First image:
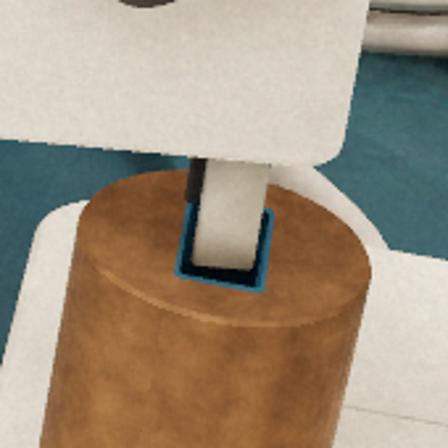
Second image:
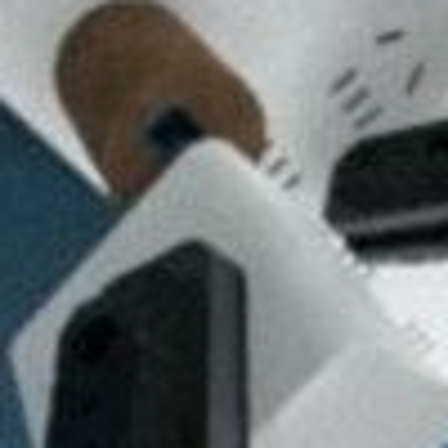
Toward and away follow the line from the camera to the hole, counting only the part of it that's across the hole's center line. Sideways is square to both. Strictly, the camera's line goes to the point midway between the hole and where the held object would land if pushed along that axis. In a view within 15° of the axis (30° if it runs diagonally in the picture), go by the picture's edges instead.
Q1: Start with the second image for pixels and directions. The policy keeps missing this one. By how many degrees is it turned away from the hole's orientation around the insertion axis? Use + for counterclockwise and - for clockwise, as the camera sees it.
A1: 8.0°
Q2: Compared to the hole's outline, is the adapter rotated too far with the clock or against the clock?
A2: against
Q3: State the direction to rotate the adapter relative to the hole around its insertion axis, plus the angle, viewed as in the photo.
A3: clockwise, 8.0°
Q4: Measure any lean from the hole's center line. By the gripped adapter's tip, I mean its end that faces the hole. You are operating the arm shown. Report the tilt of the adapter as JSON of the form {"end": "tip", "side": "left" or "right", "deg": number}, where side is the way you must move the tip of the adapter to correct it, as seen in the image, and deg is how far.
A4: {"end": "tip", "side": "left", "deg": 1.5}
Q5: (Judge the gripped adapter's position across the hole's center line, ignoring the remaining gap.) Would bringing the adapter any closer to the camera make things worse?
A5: No
